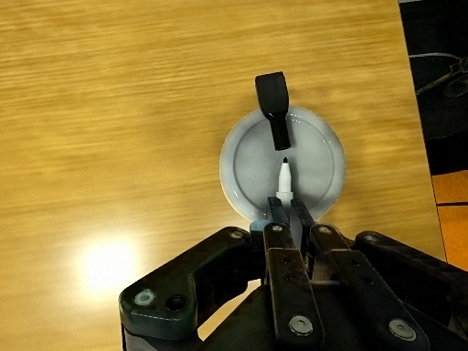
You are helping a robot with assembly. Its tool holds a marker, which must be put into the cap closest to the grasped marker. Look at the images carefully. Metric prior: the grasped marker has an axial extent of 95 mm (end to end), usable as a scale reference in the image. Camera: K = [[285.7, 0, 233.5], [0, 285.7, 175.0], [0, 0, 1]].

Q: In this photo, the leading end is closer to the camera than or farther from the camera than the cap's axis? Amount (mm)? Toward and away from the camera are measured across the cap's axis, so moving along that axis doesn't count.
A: Hard to tell from this view: probably between 10.0 mm closer and 9.0 mm farther. I'd look again from closer, or from another side.

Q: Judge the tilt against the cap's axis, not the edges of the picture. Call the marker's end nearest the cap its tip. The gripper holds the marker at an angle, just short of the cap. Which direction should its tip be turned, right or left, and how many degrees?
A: Left, 12.4 degrees

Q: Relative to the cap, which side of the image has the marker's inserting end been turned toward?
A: Right

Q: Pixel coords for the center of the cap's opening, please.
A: [283, 149]

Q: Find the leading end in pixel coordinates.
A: [285, 156]

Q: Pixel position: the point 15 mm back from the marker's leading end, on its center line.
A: [284, 181]

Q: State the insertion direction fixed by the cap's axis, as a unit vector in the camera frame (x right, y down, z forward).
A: [-0.18, -0.98, 0.08]

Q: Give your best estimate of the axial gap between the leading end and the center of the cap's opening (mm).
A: 5.3

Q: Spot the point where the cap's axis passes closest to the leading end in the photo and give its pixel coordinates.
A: [284, 157]

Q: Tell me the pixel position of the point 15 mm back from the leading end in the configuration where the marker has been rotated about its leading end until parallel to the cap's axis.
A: [290, 181]

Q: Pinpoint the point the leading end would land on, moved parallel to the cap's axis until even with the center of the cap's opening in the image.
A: [283, 147]
